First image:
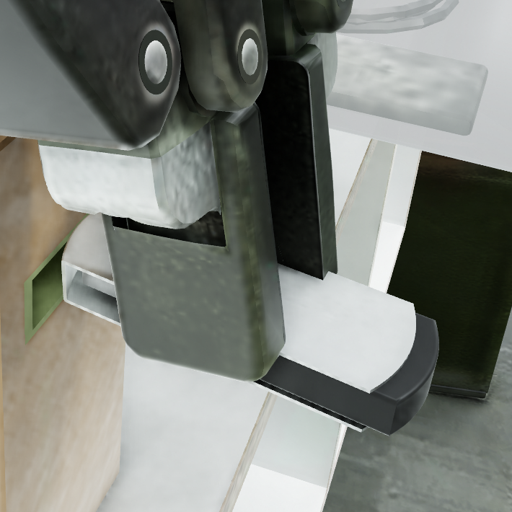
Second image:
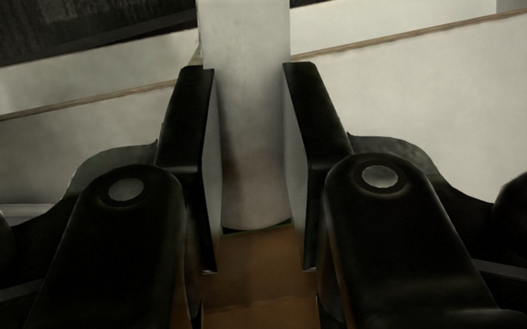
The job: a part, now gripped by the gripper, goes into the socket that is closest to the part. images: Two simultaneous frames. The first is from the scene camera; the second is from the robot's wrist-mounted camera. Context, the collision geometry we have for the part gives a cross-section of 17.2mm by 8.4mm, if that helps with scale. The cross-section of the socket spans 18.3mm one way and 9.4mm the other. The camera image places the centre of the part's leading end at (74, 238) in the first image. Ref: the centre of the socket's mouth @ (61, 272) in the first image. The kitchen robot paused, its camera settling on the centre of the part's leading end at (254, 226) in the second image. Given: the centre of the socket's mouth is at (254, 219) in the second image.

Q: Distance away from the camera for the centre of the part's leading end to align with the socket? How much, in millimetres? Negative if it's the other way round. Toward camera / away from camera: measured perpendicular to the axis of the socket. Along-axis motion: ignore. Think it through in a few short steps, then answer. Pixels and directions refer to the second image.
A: The second image: leading end at (254, 226), socket at (254, 219)
The first image: leading end at (74, 238), socket at (61, 272)
Let g be the gap along the axis, d the offset away from the second image's camera, and s the offset to the right in the second image
s ≈ -0.4 mm
In the second image it looks -1.6 mm out along the axis: 0.87 g + 0.49 d = -1.6
In the first image it looks -5.4 mm across the axis (down is positive): 0.72 d + 0.69 s = -5.4
Solving: g = 2.2 mm, d = -7.1 mm
=> 7.1
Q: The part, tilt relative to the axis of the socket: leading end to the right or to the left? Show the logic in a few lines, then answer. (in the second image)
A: Leading end at (254, 226)
30 mm back along its center line: (247, 100)
If it were straight, that would be at (230, 103)
The difference has a component of 17.0 px to the right
At about 4.79 px/mm, that's 17.0 / 4.79 = 3.5 mm
Its rear end leans asin(3.5 / 30) = 7° that way, so its leading end points to the left
=> Left
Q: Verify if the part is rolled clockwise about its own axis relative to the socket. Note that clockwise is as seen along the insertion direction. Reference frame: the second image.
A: No
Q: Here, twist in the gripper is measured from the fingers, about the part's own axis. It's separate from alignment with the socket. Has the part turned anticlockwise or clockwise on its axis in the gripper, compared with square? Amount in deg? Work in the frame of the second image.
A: Anticlockwise, 8°
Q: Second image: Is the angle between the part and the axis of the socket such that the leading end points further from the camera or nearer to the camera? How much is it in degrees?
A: Nearer, 1°
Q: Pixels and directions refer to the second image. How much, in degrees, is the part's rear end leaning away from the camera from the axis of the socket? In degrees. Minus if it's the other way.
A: 1
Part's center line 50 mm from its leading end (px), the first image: (386, 366)
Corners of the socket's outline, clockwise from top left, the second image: (219, 216), (288, 204), (293, 222), (218, 235)
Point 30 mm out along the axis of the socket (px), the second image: (232, 104)
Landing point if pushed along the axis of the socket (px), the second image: (256, 234)
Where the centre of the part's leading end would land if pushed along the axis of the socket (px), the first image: (61, 234)
